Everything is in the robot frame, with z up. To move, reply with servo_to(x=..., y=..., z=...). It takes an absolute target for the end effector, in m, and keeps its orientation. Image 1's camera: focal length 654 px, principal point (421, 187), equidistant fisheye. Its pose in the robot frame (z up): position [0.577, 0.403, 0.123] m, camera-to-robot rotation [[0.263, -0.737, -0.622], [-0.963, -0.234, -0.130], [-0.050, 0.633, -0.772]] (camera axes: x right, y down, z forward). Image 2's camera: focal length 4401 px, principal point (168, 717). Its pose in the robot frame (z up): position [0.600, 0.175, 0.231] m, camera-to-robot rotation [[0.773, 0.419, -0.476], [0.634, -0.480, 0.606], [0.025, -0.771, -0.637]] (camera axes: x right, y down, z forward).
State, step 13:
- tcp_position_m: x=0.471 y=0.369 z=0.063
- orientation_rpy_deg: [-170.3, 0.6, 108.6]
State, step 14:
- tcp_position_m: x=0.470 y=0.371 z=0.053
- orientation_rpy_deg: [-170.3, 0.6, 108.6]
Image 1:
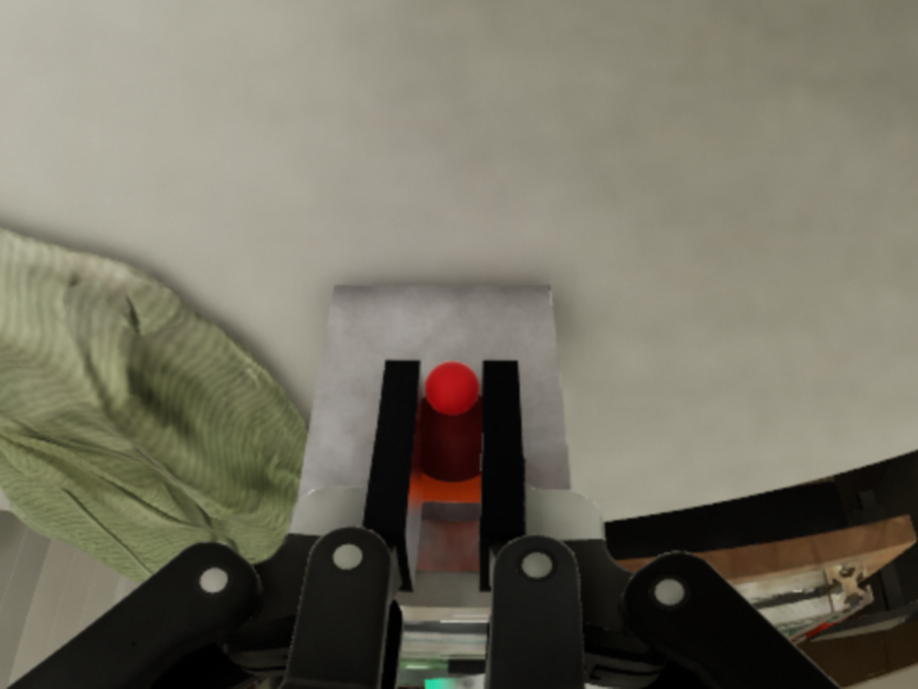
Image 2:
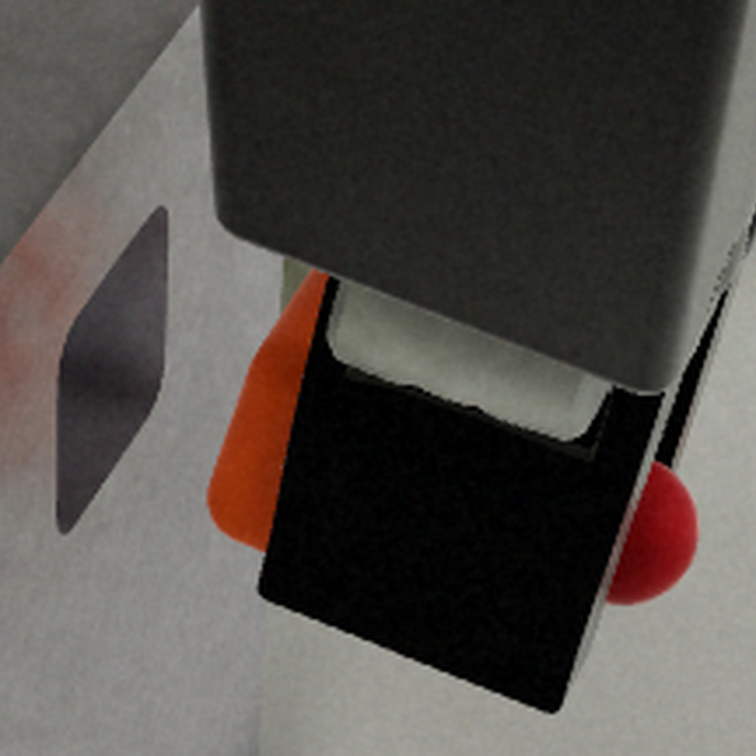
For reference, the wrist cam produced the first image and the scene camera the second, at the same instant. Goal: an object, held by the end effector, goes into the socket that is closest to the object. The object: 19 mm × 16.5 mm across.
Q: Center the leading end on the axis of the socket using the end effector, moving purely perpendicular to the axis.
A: servo_to(x=0.470, y=0.371, z=0.050)
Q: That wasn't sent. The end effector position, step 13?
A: x=0.471 y=0.369 z=0.063
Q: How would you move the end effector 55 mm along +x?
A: servo_to(x=0.525, y=0.371, z=0.053)
